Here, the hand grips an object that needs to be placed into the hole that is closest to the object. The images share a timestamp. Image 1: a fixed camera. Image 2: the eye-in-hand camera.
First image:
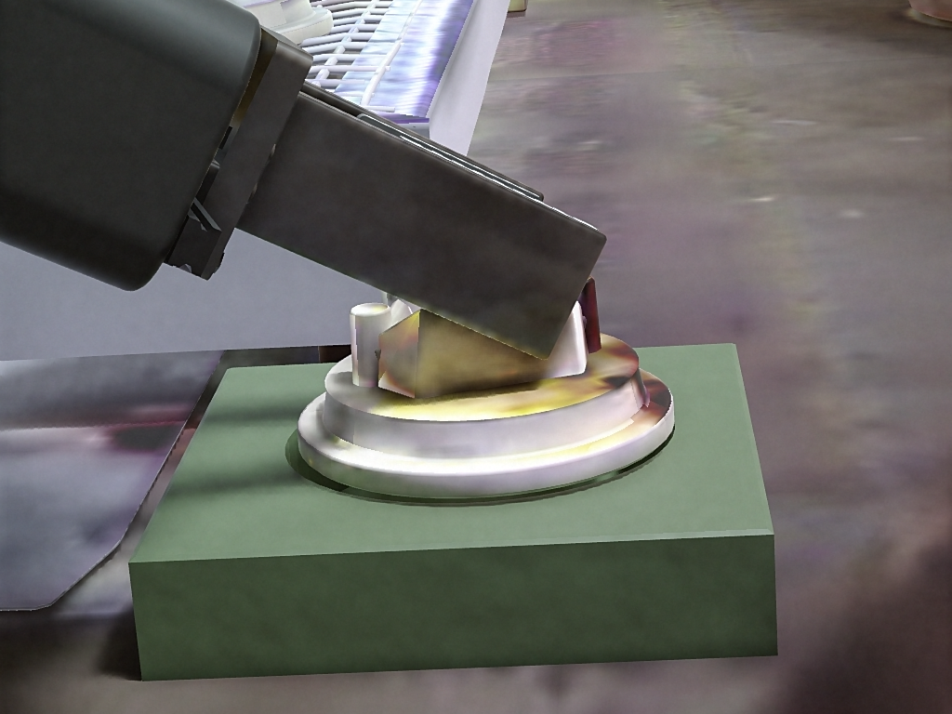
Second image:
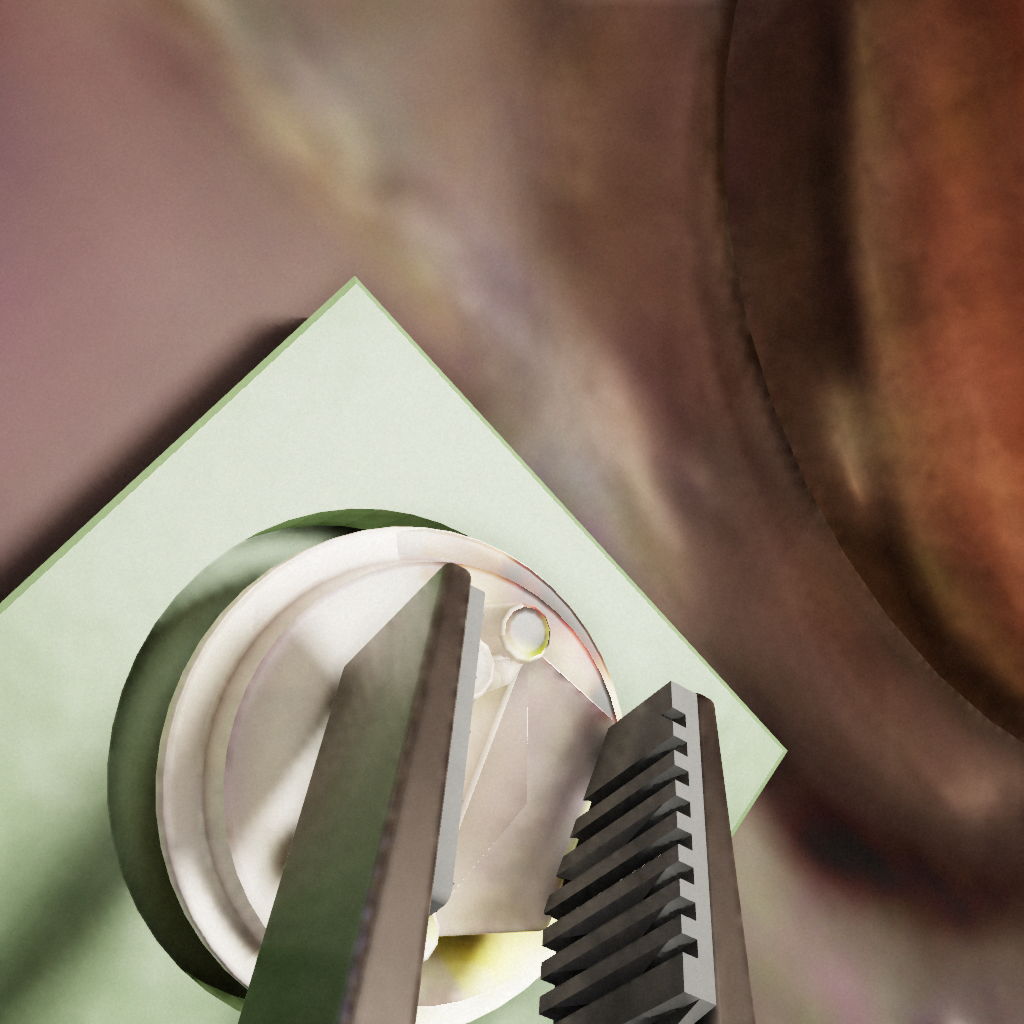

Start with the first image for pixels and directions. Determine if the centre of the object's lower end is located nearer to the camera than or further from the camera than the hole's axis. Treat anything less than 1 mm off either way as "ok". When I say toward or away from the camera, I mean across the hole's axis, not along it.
Nearer

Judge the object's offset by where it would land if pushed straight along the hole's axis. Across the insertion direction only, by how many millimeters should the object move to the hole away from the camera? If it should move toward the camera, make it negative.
+4 mm

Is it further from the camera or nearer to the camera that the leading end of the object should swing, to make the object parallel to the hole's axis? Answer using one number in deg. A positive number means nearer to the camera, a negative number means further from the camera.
0

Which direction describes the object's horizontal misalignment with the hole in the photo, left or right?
Right

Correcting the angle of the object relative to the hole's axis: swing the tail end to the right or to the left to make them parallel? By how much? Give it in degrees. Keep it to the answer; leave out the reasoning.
0 degrees
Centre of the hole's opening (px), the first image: (479, 433)
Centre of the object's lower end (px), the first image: (486, 432)
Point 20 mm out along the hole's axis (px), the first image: (472, 327)
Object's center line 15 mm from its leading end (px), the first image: (480, 352)
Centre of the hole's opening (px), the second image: (374, 762)
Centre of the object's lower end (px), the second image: (404, 772)
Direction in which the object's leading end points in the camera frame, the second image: [-0.46, 0.14, 0.88]
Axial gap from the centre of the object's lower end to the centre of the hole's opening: 1 mm
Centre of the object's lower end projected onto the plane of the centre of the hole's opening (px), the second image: (400, 772)
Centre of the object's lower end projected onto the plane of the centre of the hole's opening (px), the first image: (487, 440)
